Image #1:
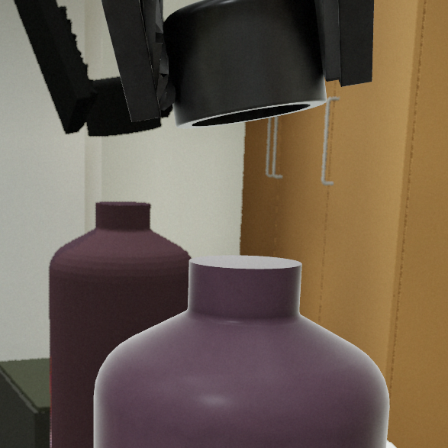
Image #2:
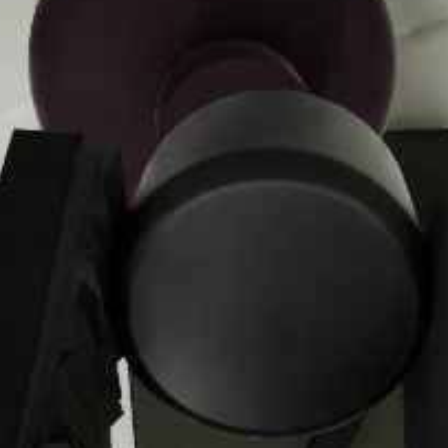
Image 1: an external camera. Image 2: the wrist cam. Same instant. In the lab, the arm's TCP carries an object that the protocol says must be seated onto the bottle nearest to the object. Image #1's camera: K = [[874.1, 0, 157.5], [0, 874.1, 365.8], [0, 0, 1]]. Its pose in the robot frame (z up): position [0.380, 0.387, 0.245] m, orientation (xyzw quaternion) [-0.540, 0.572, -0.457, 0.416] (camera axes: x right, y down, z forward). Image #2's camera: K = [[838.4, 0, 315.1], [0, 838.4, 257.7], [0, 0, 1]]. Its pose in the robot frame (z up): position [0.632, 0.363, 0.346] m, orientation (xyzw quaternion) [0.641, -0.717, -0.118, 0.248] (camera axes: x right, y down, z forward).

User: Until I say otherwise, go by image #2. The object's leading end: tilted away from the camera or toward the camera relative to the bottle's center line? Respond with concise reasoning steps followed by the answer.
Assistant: Leading end at [274, 221]
20 mm back along its center line: [272, 299]
If it were straight, that would be at [304, 306]
The difference has a component of 15.9 px toward the camera
At about 7.91 px/mm, that's 15.9 / 7.91 = 2.0 mm
Its tail end leans asin(2.0 / 20) = 6° that way, so its leading end points away from the camera
Final answer: Away

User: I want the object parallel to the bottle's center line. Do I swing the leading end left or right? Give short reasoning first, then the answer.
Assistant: Leading end at [274, 221]
20 mm back along its center line: [272, 299]
If it were straight, that would be at [304, 306]
The difference has a component of 28.5 px left
At about 9.55 px/mm, that's 28.5 / 9.55 = 3.0 mm
Its tail end leans asin(3.0 / 20) = 9° that way, so its leading end points right
Final answer: Left

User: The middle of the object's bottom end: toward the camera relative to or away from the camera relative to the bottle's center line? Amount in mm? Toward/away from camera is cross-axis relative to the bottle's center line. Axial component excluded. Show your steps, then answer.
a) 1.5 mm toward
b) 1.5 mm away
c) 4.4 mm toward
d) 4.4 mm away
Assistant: Image #2: leading end at [274, 221], bottle at [241, 138]
Image #1: leading end at [250, 115], bottle at [245, 261]
Let g be the gap along the axis, d the offset away from image #2's camera, and s the offset to the right in image #2
s ≈ 0.5 mm
In image #2 it looks 11.1 mm out along the axis: 0.38 g + 0.92 d = 11.1
In image #1 it looks 32.6 mm out along the axis: 0.99 g - 0.11 d + 0.04 s = 32.6
Solving: g = 32.7 mm, d = -1.5 mm
Final answer: a
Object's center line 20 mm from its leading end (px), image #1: [238, 22]
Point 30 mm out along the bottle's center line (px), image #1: [250, 127]
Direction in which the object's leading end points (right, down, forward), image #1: [0.15, 0.97, 0.18]
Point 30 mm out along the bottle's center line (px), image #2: [270, 223]
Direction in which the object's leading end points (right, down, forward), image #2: [-0.03, -0.45, 0.89]
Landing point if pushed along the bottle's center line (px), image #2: [240, 129]
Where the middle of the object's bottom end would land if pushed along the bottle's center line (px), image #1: [244, 260]
